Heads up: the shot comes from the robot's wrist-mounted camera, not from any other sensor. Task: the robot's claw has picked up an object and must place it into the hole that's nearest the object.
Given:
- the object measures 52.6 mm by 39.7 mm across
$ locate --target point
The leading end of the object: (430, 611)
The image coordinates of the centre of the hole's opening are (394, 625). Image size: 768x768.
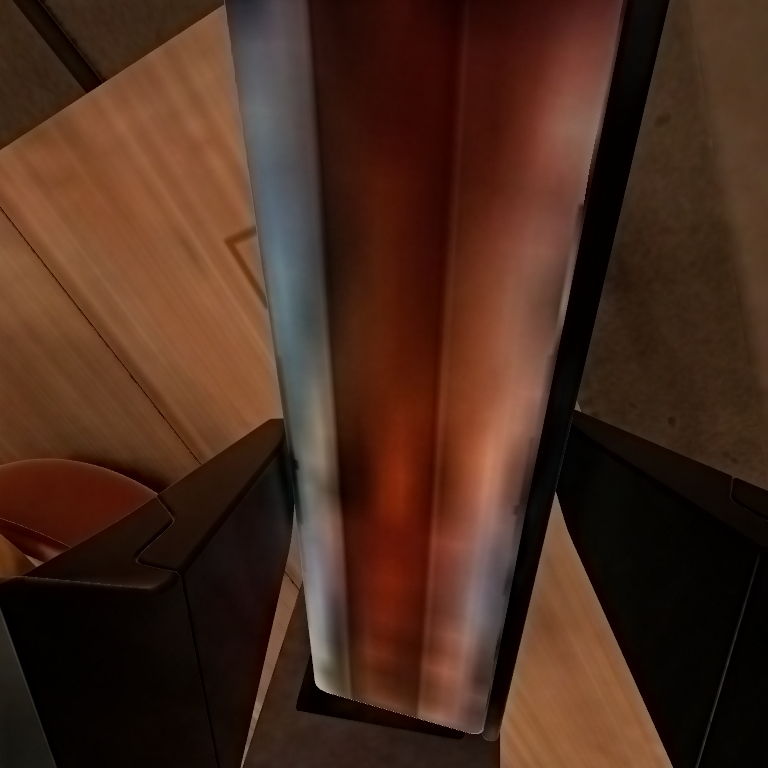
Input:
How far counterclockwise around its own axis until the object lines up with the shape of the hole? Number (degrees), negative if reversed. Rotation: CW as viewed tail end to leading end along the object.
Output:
7
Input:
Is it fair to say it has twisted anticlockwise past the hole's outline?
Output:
No
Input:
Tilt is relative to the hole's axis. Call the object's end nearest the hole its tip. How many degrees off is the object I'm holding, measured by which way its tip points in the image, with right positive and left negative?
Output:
2°
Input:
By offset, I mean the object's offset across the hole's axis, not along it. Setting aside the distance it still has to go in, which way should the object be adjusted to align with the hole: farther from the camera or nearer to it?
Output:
Farther
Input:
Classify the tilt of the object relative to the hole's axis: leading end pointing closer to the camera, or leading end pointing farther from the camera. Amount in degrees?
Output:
1° farther
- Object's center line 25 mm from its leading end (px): (435, 545)
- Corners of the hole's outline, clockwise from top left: (342, 539), (473, 558), (464, 740), (294, 710)
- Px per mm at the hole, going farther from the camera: 3.2
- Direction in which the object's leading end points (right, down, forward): [0.00, 0.81, 0.59]
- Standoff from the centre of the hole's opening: 25.6 mm
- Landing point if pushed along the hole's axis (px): (423, 668)
